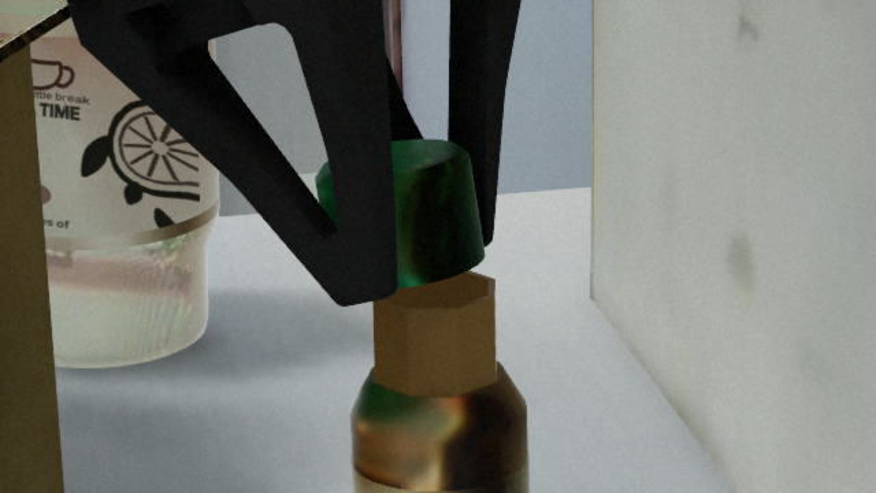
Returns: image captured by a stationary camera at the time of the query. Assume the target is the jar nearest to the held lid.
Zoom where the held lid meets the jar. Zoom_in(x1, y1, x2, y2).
zoom_in(290, 90, 650, 450)
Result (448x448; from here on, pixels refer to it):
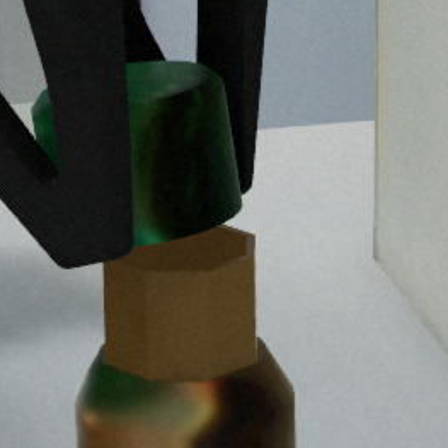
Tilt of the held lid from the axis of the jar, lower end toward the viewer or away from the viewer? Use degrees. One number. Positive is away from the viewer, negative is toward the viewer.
-3
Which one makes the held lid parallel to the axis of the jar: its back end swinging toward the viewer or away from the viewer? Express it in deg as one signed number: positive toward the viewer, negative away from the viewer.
+3
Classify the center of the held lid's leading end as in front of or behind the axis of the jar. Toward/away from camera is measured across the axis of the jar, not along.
in front
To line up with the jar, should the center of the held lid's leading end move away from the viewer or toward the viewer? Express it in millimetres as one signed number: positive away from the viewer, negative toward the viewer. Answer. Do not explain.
+3.2
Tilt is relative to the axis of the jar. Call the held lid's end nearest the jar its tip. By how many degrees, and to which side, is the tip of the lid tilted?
6° to the right
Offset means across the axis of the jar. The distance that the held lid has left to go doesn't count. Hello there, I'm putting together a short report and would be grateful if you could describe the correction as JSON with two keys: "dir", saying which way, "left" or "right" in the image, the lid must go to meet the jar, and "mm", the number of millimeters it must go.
{"dir": "right", "mm": 5.1}
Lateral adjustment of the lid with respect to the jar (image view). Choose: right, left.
Right
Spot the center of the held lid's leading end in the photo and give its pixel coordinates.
(147, 217)
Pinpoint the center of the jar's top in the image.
(179, 244)
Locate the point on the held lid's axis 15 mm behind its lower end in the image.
(134, 129)
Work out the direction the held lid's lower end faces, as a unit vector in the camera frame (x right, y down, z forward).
[0.14, 0.95, 0.27]
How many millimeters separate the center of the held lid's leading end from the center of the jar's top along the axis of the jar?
6.1 mm
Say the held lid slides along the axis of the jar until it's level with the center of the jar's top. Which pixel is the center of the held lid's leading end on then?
(148, 252)
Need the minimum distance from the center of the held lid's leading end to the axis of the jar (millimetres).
6.0
